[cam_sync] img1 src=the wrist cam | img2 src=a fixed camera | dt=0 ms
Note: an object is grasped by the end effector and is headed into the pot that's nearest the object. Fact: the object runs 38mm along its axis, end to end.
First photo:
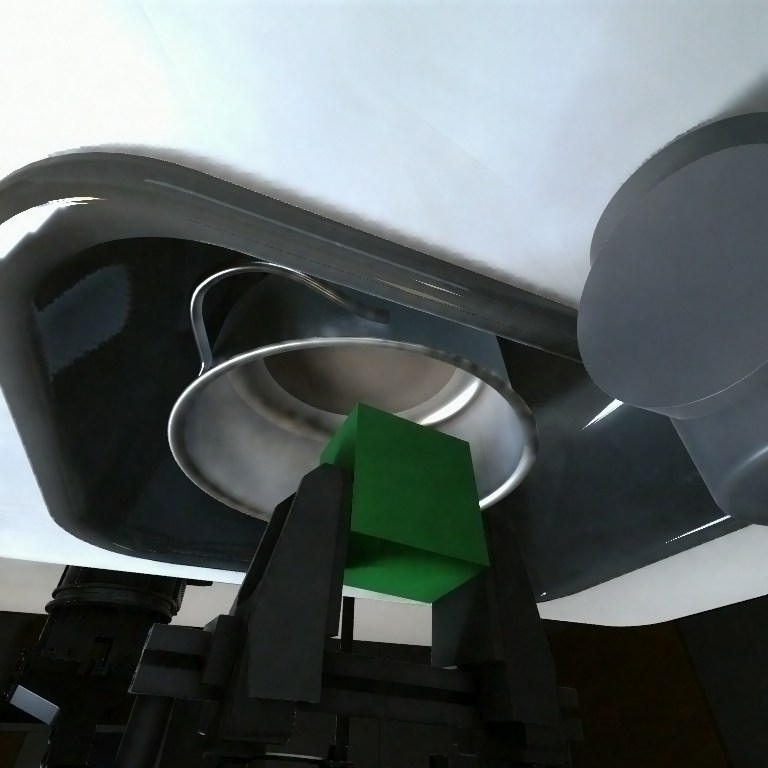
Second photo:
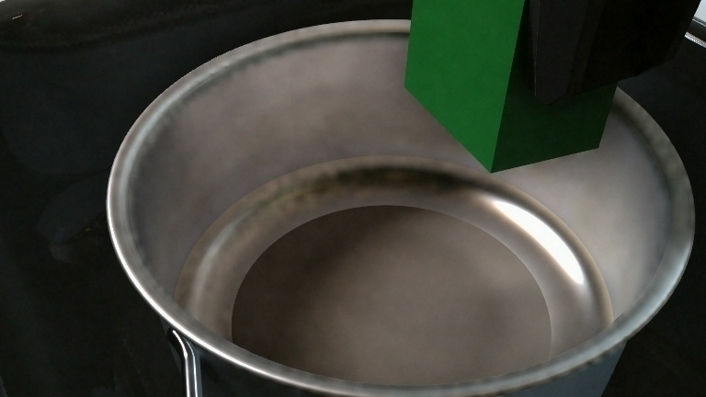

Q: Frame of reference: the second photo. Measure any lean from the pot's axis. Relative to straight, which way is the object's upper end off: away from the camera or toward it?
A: Its upper end is off away from the camera.

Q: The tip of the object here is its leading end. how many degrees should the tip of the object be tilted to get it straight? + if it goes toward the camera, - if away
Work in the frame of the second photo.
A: -5°

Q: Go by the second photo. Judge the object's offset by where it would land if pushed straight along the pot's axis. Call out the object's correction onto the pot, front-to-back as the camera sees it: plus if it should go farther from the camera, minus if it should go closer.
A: -11.1 mm

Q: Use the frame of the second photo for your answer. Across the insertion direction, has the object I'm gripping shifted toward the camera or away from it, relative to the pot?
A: It has shifted away from the camera.

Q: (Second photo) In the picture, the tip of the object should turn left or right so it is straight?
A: right

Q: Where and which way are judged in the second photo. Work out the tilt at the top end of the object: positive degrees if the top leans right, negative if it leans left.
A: +3°

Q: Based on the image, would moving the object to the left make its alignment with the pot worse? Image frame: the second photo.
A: No

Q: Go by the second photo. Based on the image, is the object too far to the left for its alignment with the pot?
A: No
